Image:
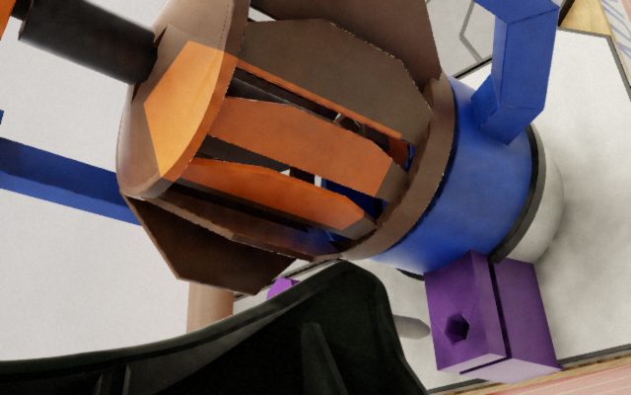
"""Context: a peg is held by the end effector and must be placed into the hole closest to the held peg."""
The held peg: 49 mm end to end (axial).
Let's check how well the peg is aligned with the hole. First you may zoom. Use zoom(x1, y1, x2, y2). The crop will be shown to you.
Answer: zoom(370, 270, 490, 390)
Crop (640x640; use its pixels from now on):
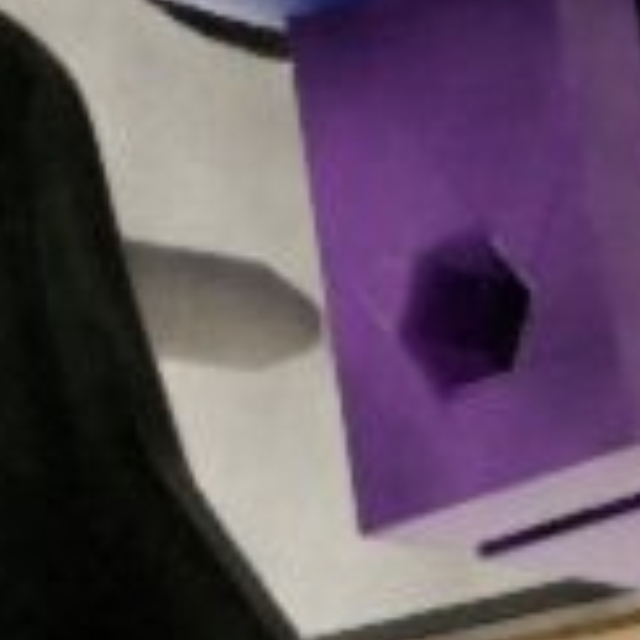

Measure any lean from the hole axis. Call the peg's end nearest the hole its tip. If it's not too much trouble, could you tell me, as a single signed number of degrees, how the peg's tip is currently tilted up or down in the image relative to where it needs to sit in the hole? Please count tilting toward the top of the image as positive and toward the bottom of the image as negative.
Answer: +3°

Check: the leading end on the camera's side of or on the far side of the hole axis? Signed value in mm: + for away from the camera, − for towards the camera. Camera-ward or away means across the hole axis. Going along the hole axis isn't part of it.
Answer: 0.5
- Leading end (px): (304, 326)
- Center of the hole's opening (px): (462, 312)
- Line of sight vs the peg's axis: 47°
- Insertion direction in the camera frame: [0.80, 0.28, 0.53]

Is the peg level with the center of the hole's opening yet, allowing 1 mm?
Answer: No
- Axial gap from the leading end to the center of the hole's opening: 11.1 mm
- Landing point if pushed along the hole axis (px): (446, 359)
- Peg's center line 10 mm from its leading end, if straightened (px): (168, 294)
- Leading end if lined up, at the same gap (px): (321, 277)
